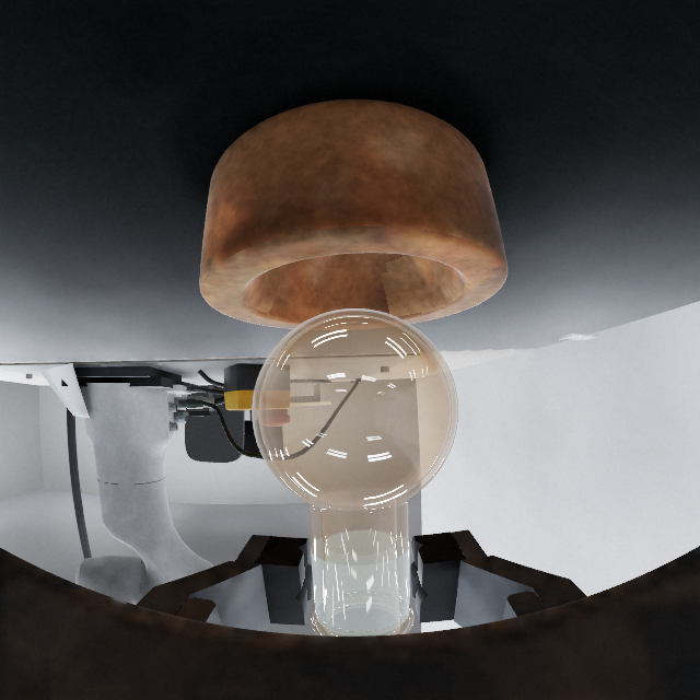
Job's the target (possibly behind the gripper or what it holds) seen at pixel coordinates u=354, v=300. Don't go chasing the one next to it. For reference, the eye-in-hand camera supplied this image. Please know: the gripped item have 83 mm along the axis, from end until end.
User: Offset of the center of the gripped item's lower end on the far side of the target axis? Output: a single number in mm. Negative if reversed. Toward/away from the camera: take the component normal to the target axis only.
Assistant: -2

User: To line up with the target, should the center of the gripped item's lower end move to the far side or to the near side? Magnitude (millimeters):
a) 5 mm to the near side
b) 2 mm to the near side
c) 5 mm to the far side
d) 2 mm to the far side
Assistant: d

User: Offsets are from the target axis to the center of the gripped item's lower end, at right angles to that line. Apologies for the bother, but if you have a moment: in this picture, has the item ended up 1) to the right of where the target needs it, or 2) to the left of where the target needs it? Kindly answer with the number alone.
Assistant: 2

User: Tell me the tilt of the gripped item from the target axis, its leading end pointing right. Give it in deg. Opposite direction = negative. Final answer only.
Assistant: 1

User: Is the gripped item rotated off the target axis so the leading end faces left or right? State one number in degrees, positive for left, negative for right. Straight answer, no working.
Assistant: -1
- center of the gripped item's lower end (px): (351, 312)
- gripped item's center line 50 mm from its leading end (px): (358, 515)
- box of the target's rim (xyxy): [242, 255, 466, 324]
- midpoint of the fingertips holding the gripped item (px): (361, 558)
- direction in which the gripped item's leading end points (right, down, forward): [-0.03, -0.99, 0.17]
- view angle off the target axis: 73 deg
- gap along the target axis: 4 mm
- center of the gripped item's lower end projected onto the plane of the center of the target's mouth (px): (350, 297)
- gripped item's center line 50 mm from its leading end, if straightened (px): (361, 514)
